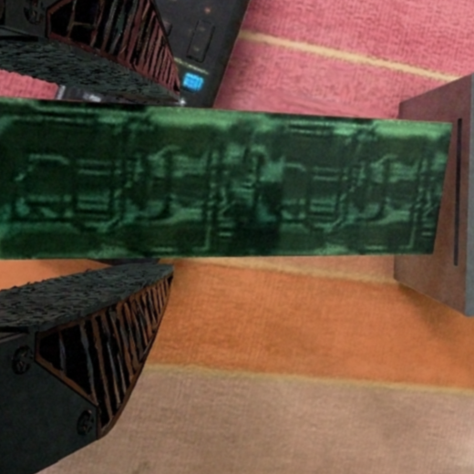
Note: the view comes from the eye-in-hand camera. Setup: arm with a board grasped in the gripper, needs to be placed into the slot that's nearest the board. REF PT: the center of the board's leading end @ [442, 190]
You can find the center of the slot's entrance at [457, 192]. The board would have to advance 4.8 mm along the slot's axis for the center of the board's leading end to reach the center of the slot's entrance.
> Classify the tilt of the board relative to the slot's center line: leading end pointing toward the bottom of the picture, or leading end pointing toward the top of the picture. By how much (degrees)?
0.4° up
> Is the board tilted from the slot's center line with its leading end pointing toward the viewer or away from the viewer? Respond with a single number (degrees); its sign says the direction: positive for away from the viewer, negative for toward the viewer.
+4.5
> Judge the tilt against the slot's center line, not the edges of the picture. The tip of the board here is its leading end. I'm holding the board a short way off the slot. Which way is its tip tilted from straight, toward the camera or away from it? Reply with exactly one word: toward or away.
away
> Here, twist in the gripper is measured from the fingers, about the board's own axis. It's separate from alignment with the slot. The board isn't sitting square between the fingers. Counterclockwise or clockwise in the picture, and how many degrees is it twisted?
Clockwise, 18.3°
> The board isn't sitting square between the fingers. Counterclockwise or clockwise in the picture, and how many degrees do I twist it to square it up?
Counterclockwise, 18.3°
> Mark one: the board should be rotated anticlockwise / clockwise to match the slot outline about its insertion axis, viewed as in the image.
anticlockwise
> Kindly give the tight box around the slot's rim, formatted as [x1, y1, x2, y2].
[453, 117, 461, 266]
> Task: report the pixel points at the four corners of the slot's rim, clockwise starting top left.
[457, 118], [461, 117], [457, 266], [453, 265]
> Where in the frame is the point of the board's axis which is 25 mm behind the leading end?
[358, 188]
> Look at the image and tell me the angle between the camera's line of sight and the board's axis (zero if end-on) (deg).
68.2
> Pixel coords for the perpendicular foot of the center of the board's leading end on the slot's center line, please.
[442, 191]
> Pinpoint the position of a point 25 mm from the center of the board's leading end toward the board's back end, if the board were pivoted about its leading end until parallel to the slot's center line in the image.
[357, 187]
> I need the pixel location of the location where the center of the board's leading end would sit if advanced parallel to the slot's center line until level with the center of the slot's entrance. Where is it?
[457, 190]
